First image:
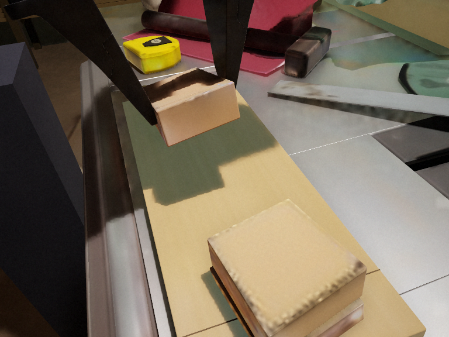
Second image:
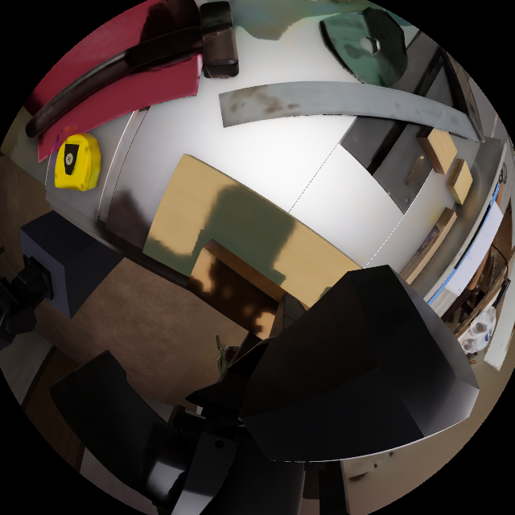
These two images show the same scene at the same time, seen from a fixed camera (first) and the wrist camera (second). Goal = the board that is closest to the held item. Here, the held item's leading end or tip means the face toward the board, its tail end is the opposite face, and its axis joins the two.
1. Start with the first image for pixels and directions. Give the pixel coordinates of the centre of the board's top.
(220, 174)
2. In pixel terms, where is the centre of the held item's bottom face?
(188, 114)
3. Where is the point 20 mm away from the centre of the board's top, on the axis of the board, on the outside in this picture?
(219, 149)
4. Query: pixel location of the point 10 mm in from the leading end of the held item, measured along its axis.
(182, 99)
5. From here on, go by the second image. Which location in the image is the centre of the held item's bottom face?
(250, 291)
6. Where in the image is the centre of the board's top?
(277, 271)
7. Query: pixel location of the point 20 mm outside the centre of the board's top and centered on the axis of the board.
(281, 283)
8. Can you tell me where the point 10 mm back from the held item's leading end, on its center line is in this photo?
(246, 299)
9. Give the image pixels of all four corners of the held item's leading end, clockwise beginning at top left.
(212, 237), (314, 306), (282, 334), (195, 275)
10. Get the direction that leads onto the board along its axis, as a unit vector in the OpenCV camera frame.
[-0.07, -0.47, 0.88]
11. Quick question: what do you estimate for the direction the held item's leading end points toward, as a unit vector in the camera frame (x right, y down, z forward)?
[0.28, -0.42, 0.86]
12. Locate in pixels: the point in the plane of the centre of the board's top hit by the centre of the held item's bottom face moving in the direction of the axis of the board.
(249, 268)
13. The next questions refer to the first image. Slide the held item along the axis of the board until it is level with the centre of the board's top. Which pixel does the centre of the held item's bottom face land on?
(194, 156)
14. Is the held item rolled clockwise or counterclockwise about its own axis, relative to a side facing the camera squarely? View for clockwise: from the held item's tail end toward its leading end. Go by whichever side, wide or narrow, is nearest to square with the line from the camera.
Counterclockwise
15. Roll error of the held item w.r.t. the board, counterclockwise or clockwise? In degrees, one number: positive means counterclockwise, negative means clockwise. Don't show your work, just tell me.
+2
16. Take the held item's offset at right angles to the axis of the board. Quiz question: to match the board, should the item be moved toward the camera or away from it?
Toward it
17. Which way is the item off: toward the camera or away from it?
Away from the camera, 21.0 mm.
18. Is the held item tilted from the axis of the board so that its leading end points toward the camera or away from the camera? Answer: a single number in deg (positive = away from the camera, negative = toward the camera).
-16
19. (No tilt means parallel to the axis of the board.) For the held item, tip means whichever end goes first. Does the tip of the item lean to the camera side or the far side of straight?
It leans to the camera side, by 16°.
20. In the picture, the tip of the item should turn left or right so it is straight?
left
